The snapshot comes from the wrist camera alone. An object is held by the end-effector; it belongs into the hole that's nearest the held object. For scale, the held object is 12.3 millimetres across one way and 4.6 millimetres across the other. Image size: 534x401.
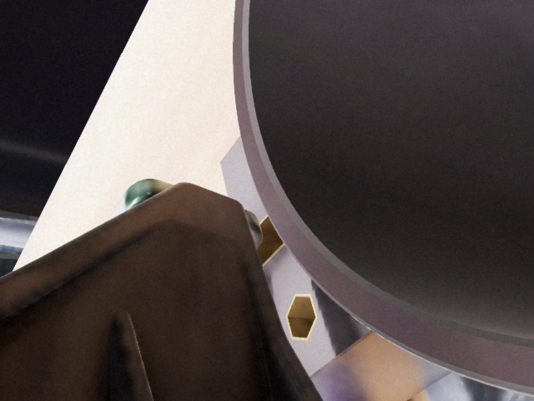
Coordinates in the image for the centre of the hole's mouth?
(277, 227)
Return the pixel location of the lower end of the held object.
(250, 246)
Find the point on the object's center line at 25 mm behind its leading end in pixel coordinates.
(123, 208)
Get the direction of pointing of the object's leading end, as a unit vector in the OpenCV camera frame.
[0.78, 0.28, 0.55]
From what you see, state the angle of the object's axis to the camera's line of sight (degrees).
57°
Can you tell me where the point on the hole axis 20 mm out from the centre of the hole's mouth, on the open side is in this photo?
(183, 208)
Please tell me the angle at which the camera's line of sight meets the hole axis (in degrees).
56°
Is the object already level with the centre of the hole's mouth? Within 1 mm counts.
No
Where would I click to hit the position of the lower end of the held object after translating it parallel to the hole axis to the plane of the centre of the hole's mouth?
(281, 252)
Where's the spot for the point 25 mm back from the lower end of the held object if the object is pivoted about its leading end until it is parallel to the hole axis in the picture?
(118, 223)
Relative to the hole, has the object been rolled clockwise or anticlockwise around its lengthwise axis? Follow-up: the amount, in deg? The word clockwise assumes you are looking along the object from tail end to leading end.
Anticlockwise, 9°
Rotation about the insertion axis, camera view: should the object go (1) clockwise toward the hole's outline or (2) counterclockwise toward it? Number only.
1
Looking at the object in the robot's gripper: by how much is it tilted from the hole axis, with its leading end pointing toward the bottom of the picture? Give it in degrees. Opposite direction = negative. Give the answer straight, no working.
6
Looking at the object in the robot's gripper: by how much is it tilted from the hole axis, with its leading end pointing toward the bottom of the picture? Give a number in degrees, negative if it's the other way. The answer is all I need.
6
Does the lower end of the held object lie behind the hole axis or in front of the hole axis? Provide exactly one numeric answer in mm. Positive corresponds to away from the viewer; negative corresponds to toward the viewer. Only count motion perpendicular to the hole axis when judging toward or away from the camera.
-2.9
